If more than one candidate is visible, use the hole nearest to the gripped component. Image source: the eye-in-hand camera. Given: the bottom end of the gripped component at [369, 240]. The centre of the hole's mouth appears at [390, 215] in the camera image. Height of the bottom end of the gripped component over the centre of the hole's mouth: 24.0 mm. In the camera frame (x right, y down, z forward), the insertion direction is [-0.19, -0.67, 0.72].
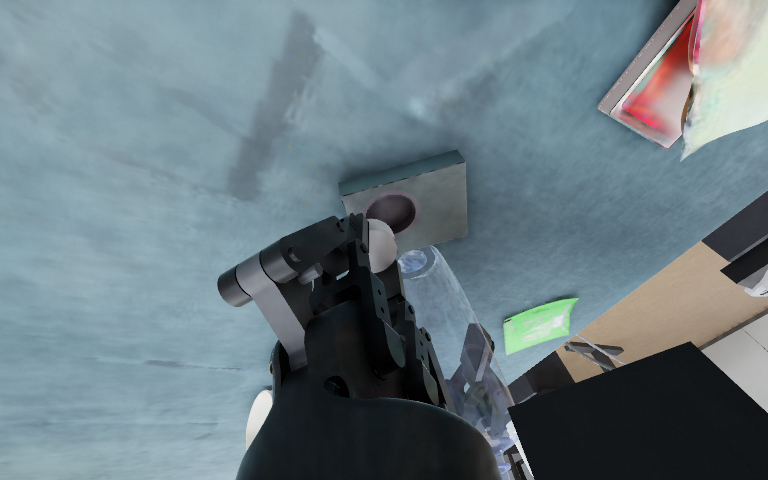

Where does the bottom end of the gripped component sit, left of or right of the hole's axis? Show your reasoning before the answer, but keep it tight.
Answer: Leading end at [369, 240], hole at [390, 215]
Gap along the axis ≈ 24.0 mm
Pushed straight in, it lands at [364, 217]
Its miss has a component of 26.1 px left
Scale that way ≈ 1.41 px/mm
Offset = 26.1 / 1.41 = 18.5 mm
=> left
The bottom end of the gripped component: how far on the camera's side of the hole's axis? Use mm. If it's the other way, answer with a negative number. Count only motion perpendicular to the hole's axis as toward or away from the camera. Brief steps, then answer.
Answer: Leading end at [369, 240], hole at [390, 215]
Gap along the axis ≈ 24.0 mm
Pushed straight in, it lands at [364, 217]
Its miss has a component of 5.6 px towards the camera
Scale that way ≈ 1.09 px/mm
Offset = 5.6 / 1.09 = 5.1 mm
=> 5.1
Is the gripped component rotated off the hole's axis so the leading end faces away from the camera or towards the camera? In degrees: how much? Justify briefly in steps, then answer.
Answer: If it were straight, the gripped component would be seen about 43° from end-on
It's seen about 28° from end-on
Its back end leans 43 - 28 = 15° towards the camera, so its leading end points away from the camera
=> 15 degrees away
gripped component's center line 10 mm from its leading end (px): [371, 247]
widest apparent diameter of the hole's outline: 51 px
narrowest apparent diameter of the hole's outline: 39 px
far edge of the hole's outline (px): [395, 233]
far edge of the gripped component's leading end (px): [375, 260]
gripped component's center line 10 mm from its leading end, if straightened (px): [372, 250]
